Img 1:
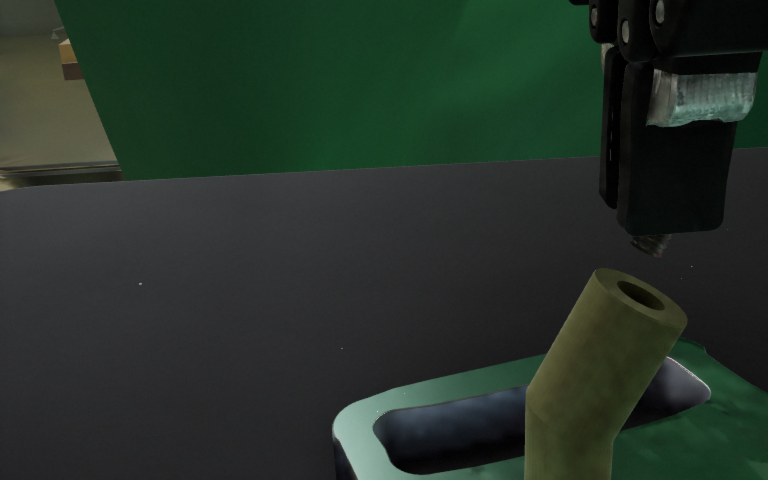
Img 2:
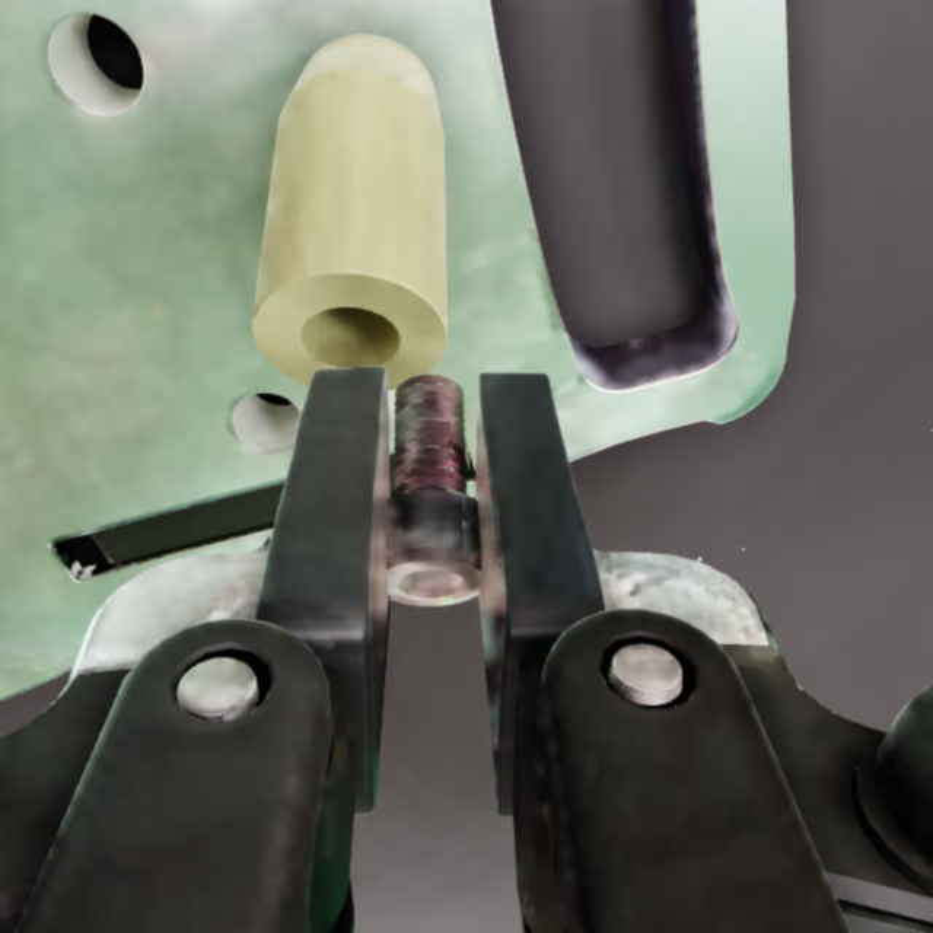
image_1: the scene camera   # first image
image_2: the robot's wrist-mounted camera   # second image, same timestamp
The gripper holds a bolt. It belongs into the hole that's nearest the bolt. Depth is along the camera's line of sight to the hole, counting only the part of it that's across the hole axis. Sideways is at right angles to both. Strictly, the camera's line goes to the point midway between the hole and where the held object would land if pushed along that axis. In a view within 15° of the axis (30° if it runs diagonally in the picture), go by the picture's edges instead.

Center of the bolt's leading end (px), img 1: (645, 248)
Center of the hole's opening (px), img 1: (640, 295)
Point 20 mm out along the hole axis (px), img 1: (686, 219)
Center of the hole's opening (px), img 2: (351, 339)
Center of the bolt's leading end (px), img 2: (429, 396)
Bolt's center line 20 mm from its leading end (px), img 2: (431, 552)
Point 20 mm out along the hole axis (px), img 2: (342, 487)
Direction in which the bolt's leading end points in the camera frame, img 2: [-0.03, -0.85, 0.53]
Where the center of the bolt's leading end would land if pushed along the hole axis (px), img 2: (429, 341)
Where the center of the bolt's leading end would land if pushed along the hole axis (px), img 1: (628, 277)
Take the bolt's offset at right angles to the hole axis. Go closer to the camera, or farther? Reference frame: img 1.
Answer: Closer.
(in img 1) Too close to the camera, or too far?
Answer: Too far.
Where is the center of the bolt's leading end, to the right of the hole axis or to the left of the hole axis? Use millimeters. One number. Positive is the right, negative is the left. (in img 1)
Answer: -4
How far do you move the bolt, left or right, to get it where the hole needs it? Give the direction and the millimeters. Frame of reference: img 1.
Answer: 4 mm right
